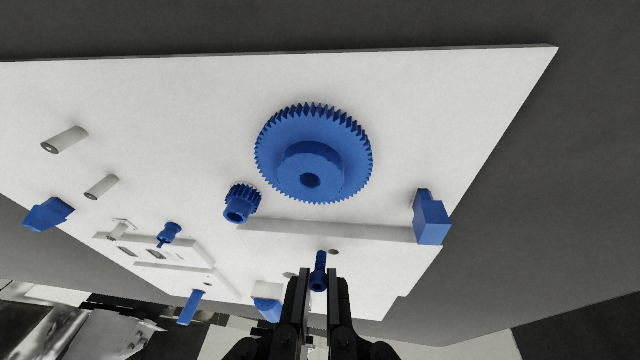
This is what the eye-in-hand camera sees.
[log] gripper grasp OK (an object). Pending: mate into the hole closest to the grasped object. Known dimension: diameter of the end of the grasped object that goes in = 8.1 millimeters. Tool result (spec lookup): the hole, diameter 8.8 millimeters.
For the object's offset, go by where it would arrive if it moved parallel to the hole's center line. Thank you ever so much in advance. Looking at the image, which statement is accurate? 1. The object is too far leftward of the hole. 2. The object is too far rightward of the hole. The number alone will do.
1
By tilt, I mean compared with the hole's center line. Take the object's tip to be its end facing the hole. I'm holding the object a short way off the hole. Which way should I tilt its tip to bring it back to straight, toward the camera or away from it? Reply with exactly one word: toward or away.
toward
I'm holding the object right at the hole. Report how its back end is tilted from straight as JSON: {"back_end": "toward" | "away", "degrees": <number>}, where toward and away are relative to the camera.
{"back_end": "toward", "degrees": 15}
